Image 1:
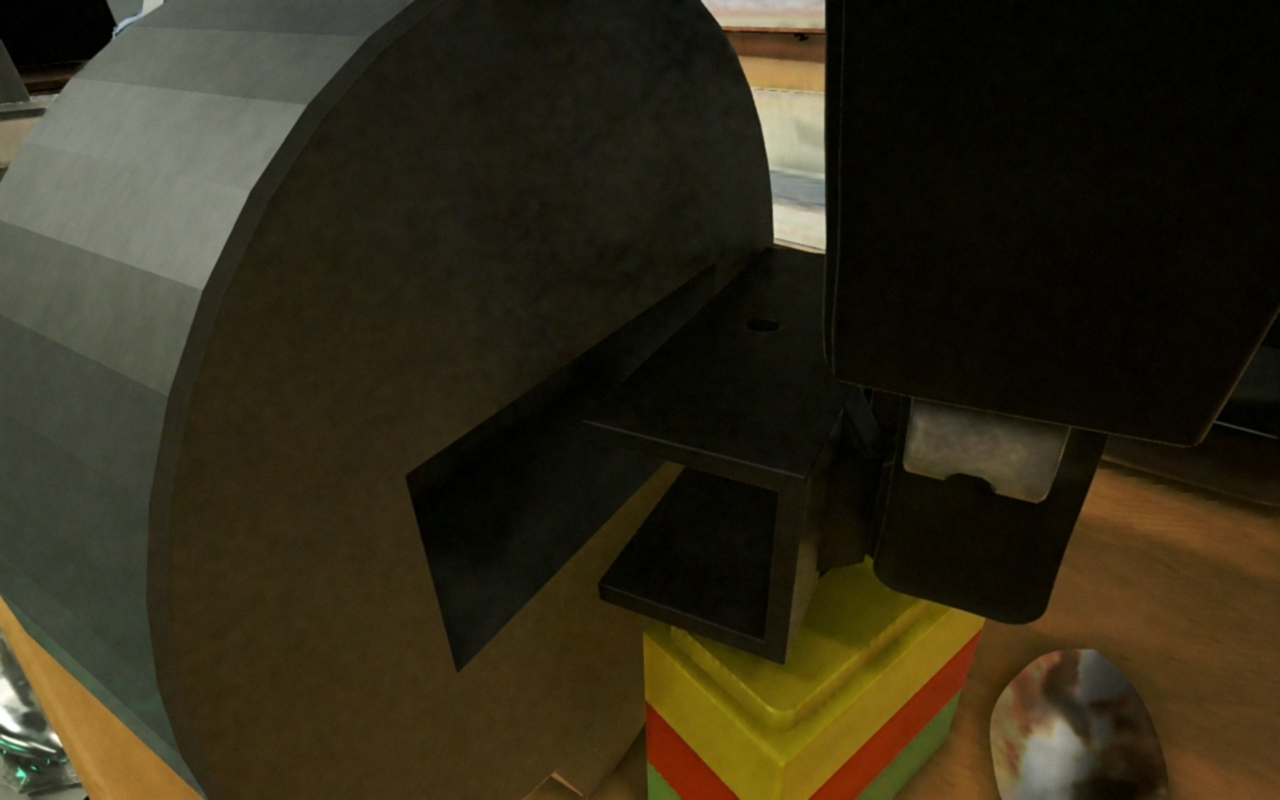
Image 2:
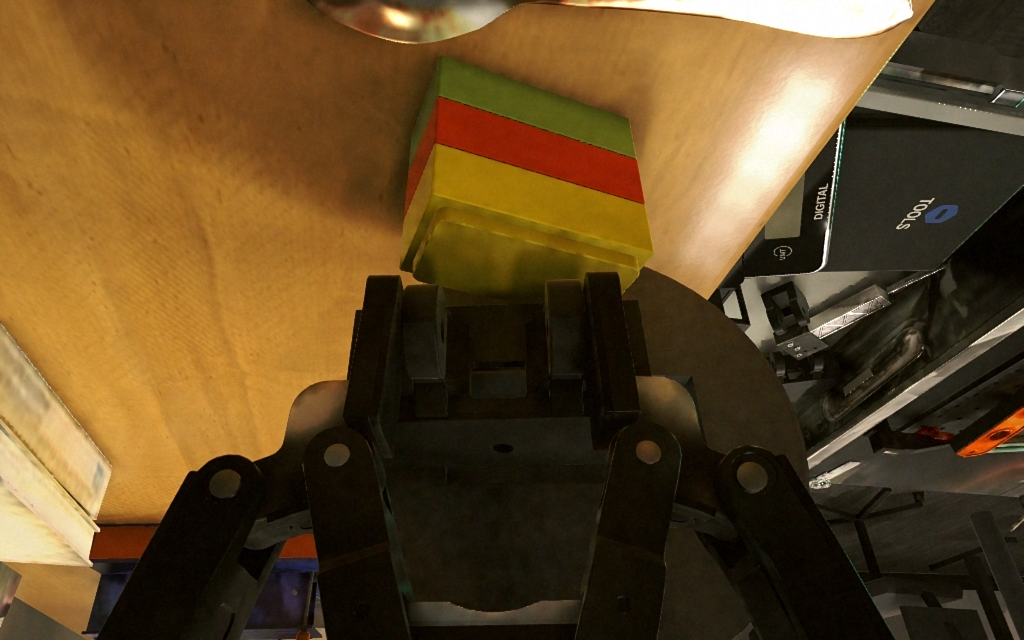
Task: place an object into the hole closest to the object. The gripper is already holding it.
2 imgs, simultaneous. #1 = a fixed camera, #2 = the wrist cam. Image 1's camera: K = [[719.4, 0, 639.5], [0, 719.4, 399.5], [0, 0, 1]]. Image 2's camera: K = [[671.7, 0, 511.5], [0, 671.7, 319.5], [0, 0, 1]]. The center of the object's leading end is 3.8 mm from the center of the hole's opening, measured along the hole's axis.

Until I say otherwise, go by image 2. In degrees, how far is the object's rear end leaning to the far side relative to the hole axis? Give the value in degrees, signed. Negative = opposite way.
-2
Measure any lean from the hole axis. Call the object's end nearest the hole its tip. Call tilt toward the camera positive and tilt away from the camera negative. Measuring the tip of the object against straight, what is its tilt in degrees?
-2°
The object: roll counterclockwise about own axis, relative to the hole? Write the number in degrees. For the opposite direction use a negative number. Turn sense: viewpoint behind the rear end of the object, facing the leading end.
0
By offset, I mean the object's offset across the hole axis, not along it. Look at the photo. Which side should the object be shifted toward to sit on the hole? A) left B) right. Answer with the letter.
B
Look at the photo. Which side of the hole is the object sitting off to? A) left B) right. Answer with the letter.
A
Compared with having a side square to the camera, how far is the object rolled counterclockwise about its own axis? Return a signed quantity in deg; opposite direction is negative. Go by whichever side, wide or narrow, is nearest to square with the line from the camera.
-4
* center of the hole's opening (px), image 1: (605, 435)
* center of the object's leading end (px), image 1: (690, 394)
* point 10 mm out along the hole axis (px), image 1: (656, 453)
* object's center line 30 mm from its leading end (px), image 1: (851, 431)
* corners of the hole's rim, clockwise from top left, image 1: (405, 475), (716, 258), (711, 415), (455, 675)
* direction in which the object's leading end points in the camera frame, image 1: [-0.89, -0.22, 0.39]
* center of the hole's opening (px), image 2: (576, 426)
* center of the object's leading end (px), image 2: (502, 412)
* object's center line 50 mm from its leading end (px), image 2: (493, 315)
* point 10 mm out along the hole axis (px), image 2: (582, 411)
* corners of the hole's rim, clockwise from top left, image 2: (447, 373), (692, 375), (715, 483), (444, 484)
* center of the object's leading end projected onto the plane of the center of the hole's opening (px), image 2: (501, 418)
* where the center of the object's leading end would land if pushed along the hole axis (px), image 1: (673, 389)
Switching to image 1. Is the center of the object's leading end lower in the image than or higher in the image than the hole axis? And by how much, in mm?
higher, 11.6 mm
